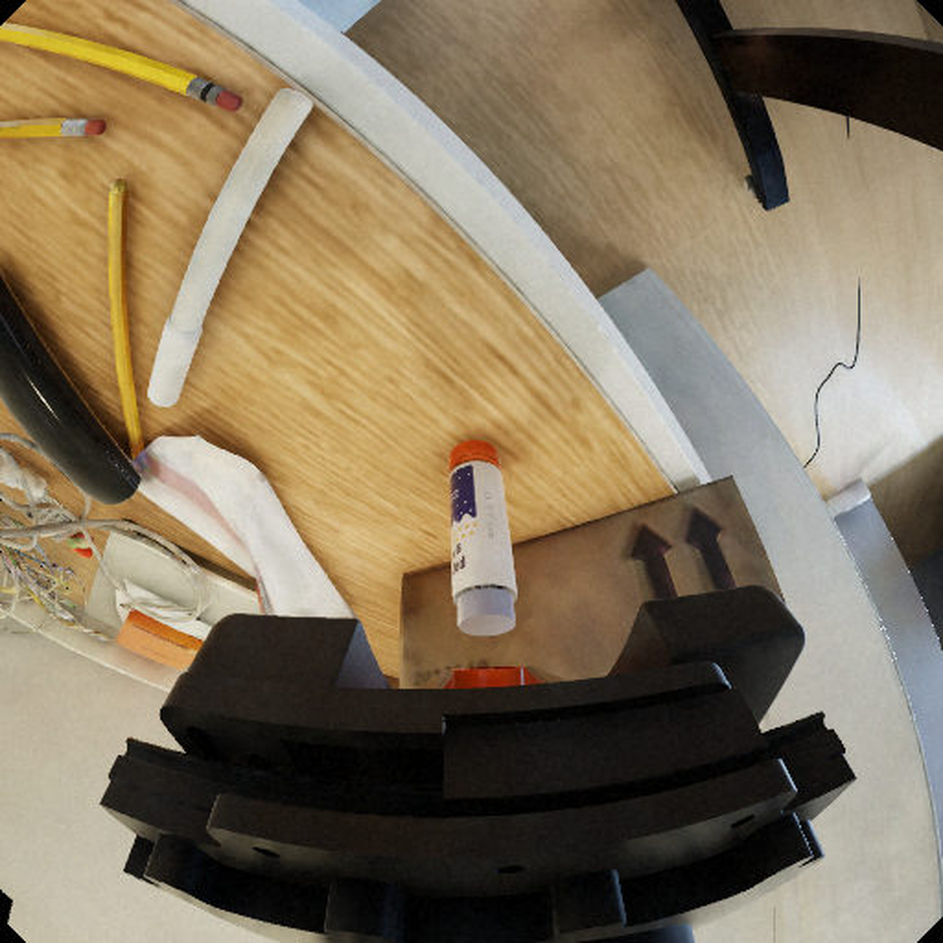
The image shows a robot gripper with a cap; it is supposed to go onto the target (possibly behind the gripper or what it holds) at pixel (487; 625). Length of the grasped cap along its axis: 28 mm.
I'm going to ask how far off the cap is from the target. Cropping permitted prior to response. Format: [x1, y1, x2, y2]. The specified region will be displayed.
[390, 560, 580, 750]
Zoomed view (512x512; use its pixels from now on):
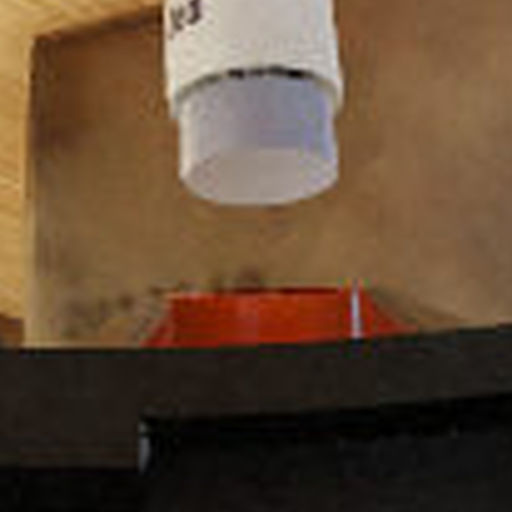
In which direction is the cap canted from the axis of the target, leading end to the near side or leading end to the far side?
Near side
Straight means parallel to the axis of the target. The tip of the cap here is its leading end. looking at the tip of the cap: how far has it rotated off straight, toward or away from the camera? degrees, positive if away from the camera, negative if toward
-19°
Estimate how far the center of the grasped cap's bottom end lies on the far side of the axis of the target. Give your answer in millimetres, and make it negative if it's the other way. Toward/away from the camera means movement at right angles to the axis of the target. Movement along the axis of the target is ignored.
0.0
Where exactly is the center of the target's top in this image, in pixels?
[260, 178]
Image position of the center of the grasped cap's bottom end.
[266, 291]
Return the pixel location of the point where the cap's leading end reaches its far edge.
[267, 288]
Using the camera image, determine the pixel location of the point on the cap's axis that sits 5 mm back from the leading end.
[267, 327]
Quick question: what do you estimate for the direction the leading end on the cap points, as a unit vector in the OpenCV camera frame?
[-0.02, -0.92, 0.39]
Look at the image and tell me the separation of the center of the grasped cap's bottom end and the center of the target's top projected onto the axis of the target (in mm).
17.1 mm
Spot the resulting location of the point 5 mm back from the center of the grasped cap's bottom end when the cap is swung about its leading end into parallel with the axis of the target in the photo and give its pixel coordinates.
[268, 326]
